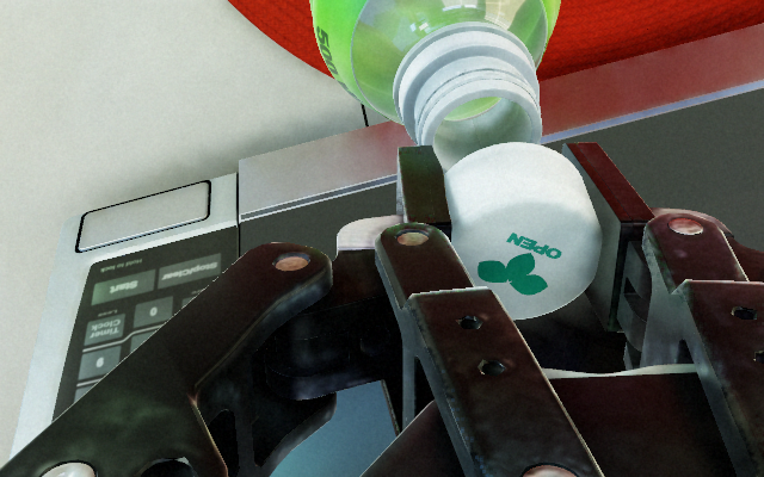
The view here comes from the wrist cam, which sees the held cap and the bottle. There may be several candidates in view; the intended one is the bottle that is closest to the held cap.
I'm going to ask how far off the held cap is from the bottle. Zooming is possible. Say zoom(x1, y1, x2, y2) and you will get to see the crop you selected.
zoom(270, 0, 620, 350)
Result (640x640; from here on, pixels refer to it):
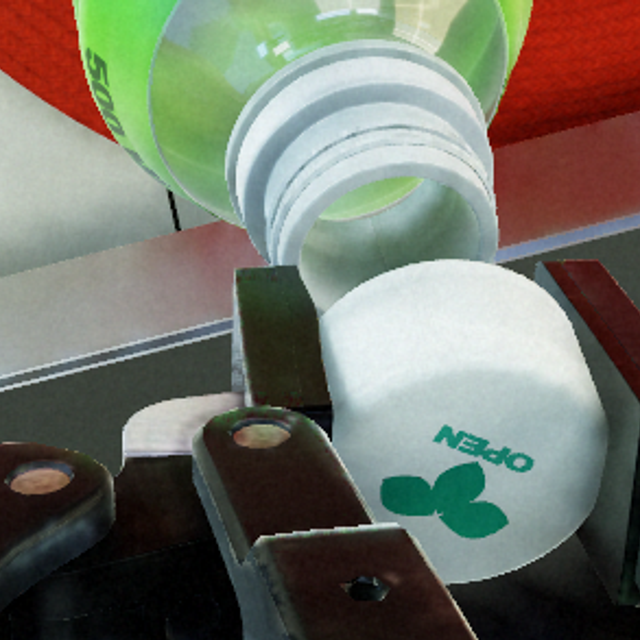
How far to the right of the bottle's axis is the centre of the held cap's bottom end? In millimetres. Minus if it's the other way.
0
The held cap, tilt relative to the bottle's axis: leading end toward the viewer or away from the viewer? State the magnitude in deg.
5.4° away
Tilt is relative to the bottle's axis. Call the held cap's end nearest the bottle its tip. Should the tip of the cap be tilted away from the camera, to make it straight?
No
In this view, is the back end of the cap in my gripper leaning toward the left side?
Yes
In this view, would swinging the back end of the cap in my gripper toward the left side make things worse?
Yes
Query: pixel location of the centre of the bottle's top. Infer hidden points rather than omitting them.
(390, 255)
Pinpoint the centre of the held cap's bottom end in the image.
(433, 374)
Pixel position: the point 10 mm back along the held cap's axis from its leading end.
(449, 434)
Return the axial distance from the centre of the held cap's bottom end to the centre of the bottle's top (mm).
21
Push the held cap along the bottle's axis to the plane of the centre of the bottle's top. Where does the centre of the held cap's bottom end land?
(391, 254)
